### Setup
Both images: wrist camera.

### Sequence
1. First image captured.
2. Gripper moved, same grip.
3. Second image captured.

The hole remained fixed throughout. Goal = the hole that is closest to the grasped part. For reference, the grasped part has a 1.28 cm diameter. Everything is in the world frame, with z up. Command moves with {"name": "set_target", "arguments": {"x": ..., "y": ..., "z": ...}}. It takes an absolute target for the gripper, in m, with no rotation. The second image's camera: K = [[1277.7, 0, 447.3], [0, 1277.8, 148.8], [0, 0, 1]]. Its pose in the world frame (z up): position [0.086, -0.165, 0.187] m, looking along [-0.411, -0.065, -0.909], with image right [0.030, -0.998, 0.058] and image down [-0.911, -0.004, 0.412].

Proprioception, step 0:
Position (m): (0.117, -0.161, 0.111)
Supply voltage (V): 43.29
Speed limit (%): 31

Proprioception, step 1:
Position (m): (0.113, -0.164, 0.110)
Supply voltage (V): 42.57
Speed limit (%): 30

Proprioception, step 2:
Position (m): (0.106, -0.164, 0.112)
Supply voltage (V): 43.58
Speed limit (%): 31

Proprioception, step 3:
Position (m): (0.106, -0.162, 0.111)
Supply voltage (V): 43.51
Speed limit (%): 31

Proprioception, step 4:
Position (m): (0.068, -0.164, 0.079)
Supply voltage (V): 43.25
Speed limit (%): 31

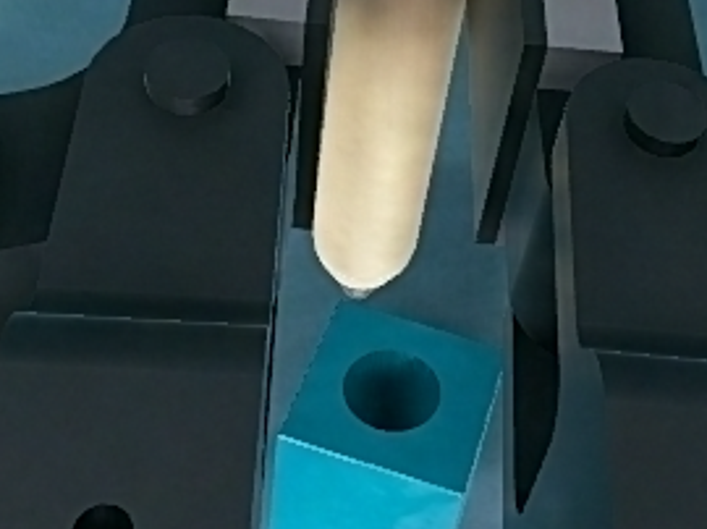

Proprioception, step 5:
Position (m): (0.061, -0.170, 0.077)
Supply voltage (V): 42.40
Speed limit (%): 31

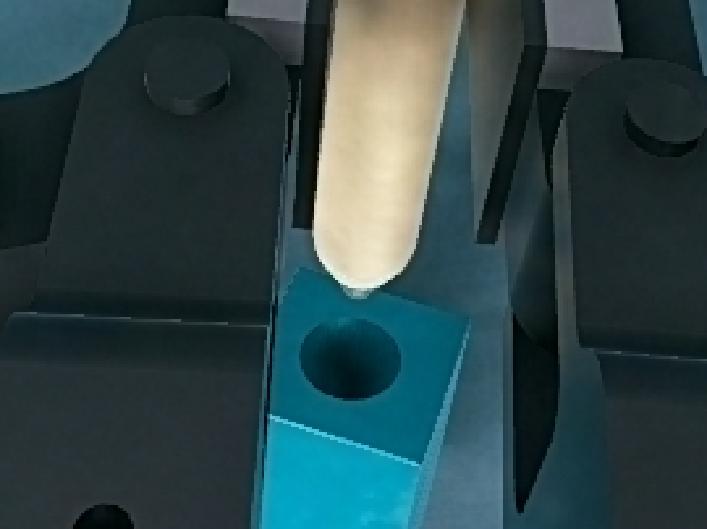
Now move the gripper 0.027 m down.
{"name": "set_target", "arguments": {"x": 0.061, "y": -0.170, "z": 0.050}}
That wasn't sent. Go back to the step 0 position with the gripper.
{"name": "set_target", "arguments": {"x": 0.117, "y": -0.161, "z": 0.111}}
